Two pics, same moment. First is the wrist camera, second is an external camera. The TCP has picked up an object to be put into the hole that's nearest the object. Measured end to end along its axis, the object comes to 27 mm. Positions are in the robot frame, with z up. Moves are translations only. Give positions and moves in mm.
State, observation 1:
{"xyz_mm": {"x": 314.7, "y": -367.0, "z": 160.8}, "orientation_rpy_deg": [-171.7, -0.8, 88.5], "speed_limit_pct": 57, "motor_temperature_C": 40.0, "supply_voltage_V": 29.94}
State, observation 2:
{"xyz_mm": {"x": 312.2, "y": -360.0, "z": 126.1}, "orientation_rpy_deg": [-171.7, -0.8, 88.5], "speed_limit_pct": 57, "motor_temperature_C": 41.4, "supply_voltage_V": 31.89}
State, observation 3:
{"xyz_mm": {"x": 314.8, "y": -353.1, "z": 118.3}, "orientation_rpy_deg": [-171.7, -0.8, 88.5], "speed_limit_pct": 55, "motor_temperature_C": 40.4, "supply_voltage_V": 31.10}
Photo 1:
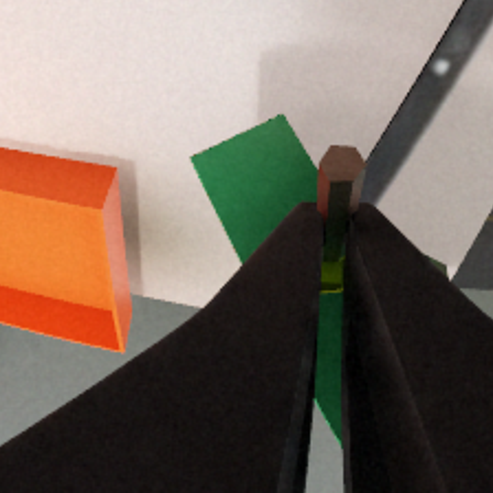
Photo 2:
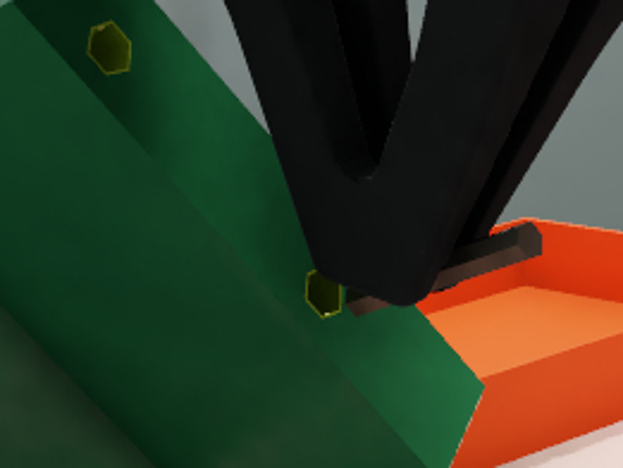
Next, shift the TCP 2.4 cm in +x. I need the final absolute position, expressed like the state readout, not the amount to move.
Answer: {"x": 338.8, "y": -353.1, "z": 118.3}
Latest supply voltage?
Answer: 31.10 V
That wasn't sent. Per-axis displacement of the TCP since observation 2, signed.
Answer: {"x": 2.6, "y": 6.9, "z": -7.8}
